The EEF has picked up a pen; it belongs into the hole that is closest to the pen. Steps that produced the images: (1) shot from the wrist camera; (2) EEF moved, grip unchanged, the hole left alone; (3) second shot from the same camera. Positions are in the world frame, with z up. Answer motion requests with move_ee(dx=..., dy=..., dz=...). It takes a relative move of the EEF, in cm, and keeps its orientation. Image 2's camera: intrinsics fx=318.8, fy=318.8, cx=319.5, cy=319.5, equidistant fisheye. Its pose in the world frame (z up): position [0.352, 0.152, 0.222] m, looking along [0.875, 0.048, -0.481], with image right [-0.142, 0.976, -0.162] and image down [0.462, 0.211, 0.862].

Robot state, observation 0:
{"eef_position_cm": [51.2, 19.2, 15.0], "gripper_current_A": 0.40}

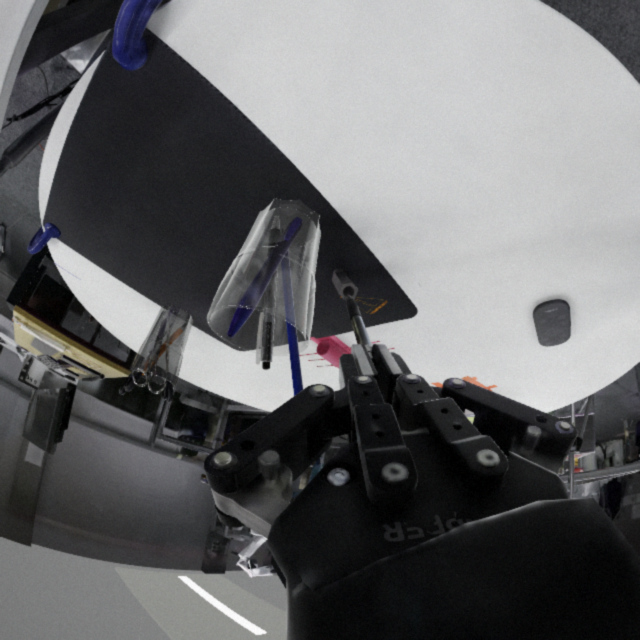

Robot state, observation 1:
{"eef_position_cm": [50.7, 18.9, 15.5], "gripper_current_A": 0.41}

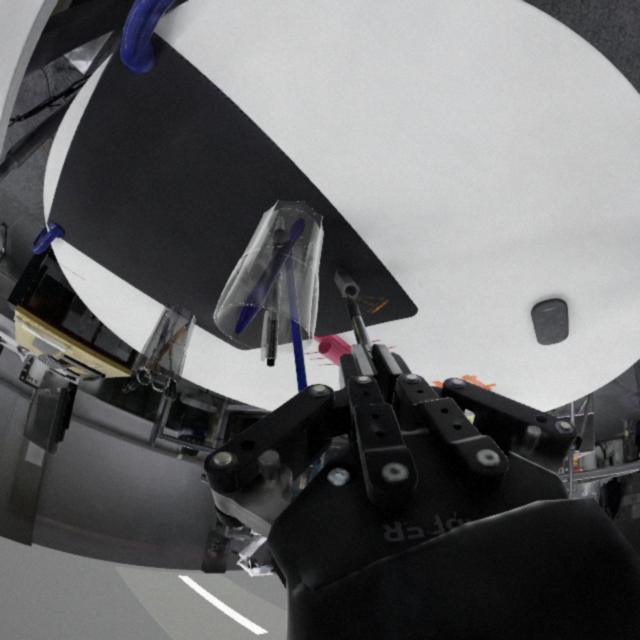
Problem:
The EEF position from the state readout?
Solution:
[50.7, 18.9, 15.5]
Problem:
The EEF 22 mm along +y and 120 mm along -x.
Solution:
move_ee(dx=-12.0, dy=2.2, dz=0.0)
